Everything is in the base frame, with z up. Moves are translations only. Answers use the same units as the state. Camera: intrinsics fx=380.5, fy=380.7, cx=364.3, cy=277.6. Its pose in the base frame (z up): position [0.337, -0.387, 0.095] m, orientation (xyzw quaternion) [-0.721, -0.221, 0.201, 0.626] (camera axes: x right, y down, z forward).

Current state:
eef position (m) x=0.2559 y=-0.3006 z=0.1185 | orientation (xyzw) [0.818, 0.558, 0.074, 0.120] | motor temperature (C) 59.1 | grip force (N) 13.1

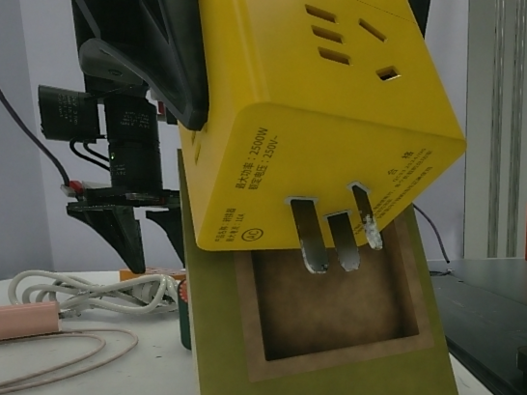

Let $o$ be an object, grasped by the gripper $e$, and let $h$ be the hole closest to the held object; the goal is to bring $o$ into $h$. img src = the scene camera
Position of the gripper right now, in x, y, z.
x=0.2559 y=-0.3006 z=0.1185
